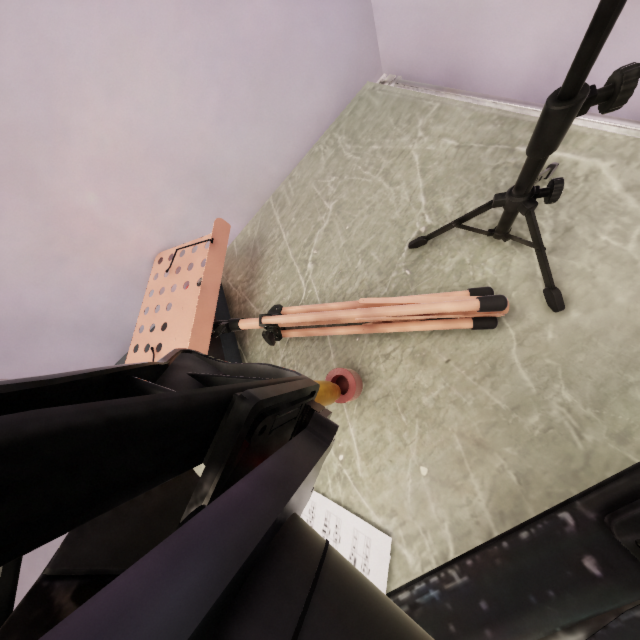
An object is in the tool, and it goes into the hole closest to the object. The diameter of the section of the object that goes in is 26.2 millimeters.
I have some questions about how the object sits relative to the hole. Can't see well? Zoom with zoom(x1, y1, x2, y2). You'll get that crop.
zoom(290, 340, 390, 440)
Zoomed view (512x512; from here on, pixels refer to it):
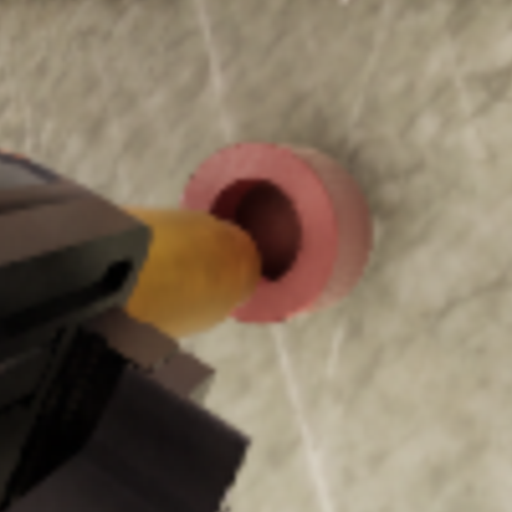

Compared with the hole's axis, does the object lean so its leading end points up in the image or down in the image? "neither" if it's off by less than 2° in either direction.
neither

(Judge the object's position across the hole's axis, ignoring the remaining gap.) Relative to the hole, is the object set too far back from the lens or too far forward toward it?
Too far back from the lens, 10 mm.

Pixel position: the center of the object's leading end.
[222, 265]

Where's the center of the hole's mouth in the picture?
[253, 230]

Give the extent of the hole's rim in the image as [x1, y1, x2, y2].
[206, 177, 301, 285]

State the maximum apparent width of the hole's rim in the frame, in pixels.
109

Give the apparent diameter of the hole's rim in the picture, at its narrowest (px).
95

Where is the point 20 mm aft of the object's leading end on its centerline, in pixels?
[190, 269]

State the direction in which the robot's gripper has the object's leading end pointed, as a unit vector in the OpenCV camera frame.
[0.47, 0.25, 0.85]

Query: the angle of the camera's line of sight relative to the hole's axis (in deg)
22

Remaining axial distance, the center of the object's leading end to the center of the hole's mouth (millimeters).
Hard to tell from this far: about 0 to 25 mm. A closer look would help.

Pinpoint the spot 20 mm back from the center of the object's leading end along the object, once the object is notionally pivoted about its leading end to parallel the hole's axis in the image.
[190, 269]

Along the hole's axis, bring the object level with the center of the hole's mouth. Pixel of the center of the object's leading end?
[223, 265]
